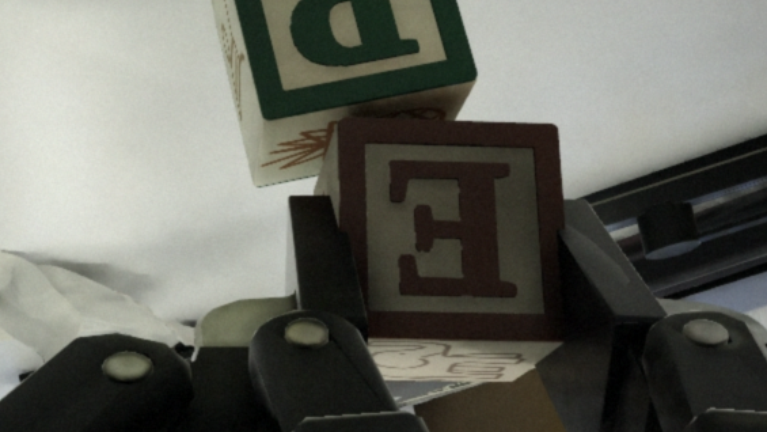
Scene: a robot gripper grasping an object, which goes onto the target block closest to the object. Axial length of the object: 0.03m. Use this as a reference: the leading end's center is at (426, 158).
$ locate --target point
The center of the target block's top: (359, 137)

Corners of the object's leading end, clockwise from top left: (337, 115), (558, 122), (501, 194), (312, 189)
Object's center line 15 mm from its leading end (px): (430, 259)
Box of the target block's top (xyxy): [252, 77, 481, 190]
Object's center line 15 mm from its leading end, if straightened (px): (454, 258)
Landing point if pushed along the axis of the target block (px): (418, 127)
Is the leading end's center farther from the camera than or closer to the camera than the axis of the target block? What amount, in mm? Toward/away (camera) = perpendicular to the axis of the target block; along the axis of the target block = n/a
3 mm farther
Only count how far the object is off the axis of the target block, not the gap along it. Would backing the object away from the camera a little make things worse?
Yes
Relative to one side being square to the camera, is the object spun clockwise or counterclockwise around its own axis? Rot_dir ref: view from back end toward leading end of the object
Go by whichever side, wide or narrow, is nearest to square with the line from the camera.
Clockwise
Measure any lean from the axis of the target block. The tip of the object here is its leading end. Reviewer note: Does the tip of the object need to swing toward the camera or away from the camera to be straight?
The tip needs to swing 4° toward the camera.
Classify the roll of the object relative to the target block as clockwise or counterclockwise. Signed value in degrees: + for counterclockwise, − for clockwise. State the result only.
-2
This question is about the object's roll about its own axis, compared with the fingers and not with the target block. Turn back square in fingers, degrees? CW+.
-2°
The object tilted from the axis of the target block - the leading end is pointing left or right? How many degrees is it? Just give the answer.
12° right
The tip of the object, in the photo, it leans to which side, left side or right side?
right
